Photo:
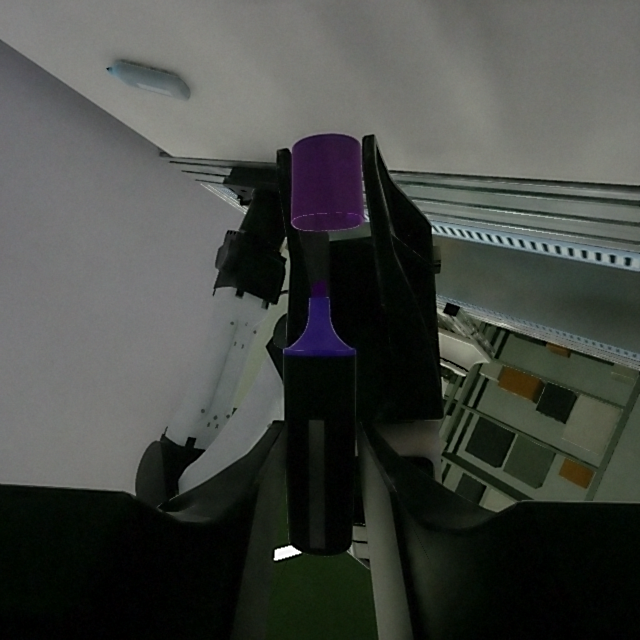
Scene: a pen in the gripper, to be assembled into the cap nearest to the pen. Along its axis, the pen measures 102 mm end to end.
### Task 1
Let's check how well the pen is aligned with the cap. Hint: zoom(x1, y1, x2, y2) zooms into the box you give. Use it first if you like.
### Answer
zoom(220, 180, 420, 380)
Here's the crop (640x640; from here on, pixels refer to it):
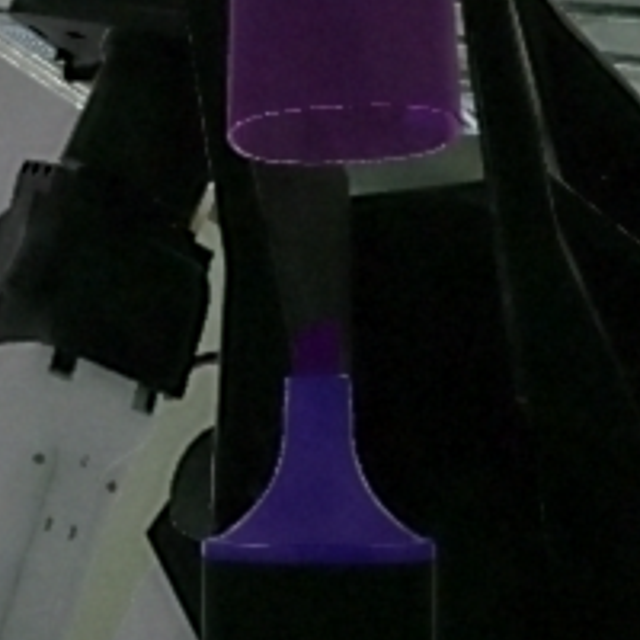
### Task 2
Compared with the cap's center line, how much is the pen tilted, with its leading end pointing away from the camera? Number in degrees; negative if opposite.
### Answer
-10
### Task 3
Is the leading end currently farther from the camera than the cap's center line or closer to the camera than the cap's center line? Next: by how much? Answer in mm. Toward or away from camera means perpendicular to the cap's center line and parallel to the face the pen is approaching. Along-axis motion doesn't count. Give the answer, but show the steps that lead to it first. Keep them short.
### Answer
Leading end at (318, 320), cap at (344, 135)
Gap along the axis ≈ 19.9 mm
Pushed straight in, it lands at (316, 159)
Its miss has a component of 23.4 px farther from the camera
Scale that way ≈ 3.44 px/mm
Offset = 23.4 / 3.44 = 6.8 mm
Final answer: 6.8 mm farther
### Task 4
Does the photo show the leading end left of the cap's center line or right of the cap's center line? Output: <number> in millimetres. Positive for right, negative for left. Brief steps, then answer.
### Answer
Leading end at (318, 320), cap at (344, 135)
Gap along the axis ≈ 19.9 mm
Pushed straight in, it lands at (316, 159)
Its miss has a component of 29.0 px left
Scale that way ≈ 8.51 px/mm
Offset = 29.0 / 8.51 = 3.4 mm
Final answer: -3.4
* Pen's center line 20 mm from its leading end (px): (319, 490)
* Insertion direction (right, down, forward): [-0.02, -0.99, 0.16]
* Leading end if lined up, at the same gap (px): (348, 303)
